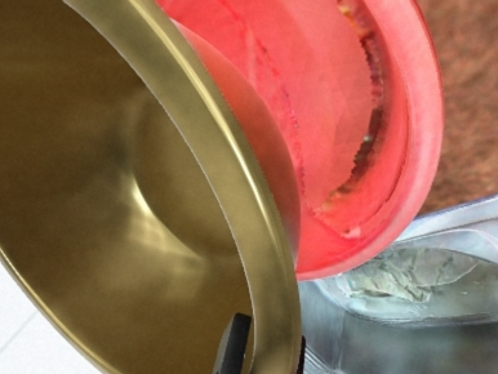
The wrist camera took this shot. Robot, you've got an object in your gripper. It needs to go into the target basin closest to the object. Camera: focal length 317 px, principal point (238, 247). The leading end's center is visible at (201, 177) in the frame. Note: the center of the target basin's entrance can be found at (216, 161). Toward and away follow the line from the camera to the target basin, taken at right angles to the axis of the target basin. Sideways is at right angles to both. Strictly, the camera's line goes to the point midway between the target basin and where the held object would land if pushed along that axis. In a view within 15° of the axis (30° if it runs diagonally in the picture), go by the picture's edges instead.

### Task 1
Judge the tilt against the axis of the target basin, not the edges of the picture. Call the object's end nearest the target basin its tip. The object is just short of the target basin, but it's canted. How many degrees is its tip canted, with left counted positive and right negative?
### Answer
-16°

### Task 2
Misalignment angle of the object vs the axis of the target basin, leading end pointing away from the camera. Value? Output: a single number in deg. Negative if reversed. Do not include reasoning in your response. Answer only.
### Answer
5

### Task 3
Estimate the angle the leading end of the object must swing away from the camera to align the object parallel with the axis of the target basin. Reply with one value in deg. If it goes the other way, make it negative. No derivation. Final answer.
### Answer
-5
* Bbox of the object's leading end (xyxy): [134, 73, 284, 256]
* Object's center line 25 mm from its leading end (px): (172, 192)
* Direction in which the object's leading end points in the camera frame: [0.54, -0.49, 0.69]
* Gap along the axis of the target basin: 18.1 mm
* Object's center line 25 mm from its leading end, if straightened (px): (180, 204)
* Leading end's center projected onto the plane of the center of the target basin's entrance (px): (214, 160)
